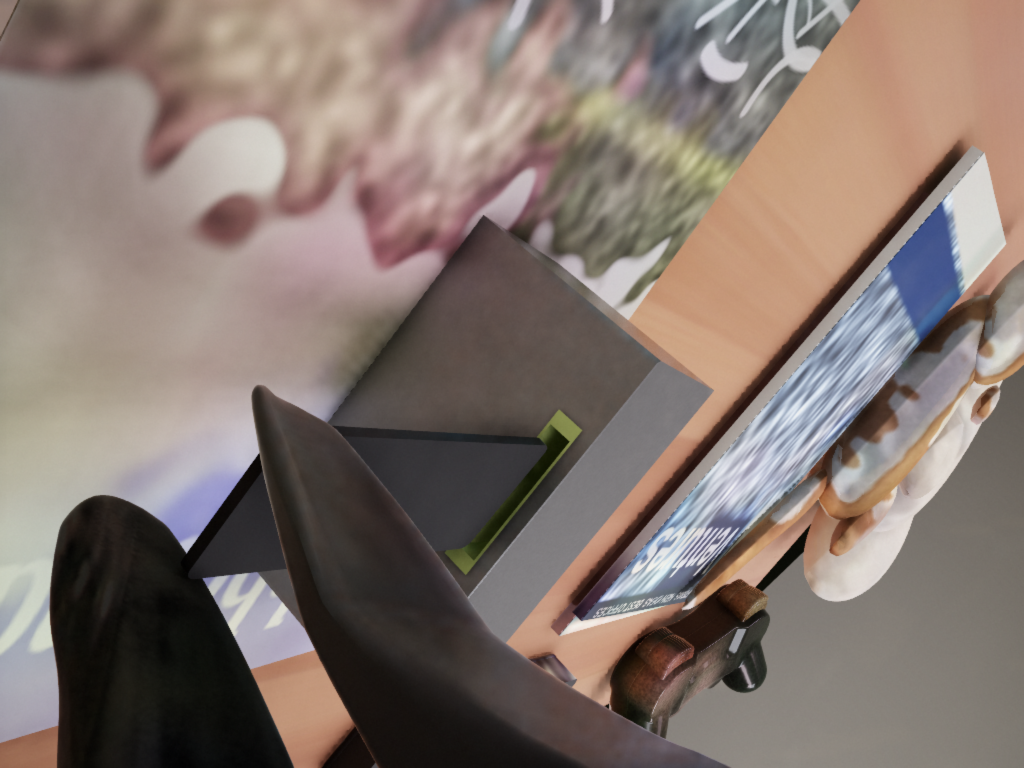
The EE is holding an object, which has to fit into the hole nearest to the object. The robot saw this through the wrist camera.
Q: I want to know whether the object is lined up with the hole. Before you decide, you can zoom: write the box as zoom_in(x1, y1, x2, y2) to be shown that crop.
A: zoom_in(160, 208, 720, 768)
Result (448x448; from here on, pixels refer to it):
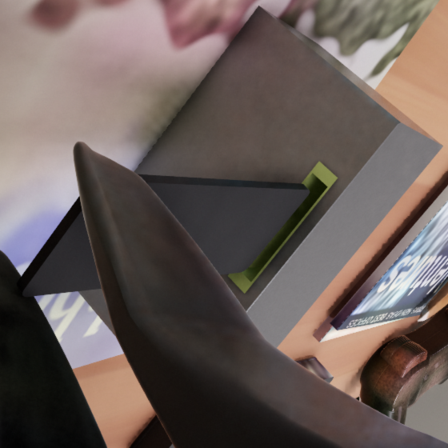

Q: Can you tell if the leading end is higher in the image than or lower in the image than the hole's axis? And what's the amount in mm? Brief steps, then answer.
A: Leading end at (276, 228), hole at (281, 227)
Gap along the axis ≈ 2.7 mm
Pushed straight in, it lands at (281, 228)
Its miss has a component of 1.1 px toward the bottom of the picture
Scale that way ≈ 4.37 px/mm
Offset = 1.1 / 4.37 = 0.3 mm
=> 0.3 mm lower

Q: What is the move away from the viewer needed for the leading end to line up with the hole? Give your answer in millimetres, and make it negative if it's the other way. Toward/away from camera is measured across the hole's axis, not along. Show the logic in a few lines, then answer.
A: Leading end at (276, 228), hole at (281, 227)
Gap along the axis ≈ 2.7 mm
Pushed straight in, it lands at (281, 228)
Its miss has a component of 0.5 px away from the viewer
Scale that way ≈ 3.94 px/mm
Offset = 0.5 / 3.94 = 0.1 mm
=> -0.1

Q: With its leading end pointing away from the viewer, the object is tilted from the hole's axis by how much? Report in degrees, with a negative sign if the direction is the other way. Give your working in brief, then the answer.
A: If it were straight, the object would be seen about 25° from end-on
It's seen about 31° from end-on
Its rear end leans 31 - 25 = 6° away from the viewer, so its leading end points toward the viewer
=> -6

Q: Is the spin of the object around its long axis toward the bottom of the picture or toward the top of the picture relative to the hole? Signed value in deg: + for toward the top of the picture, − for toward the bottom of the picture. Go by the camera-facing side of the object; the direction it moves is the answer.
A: -3
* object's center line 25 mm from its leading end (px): (211, 230)
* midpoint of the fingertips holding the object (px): (28, 193)
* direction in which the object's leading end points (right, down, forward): [0.51, 0.07, 0.86]
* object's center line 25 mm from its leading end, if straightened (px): (223, 223)
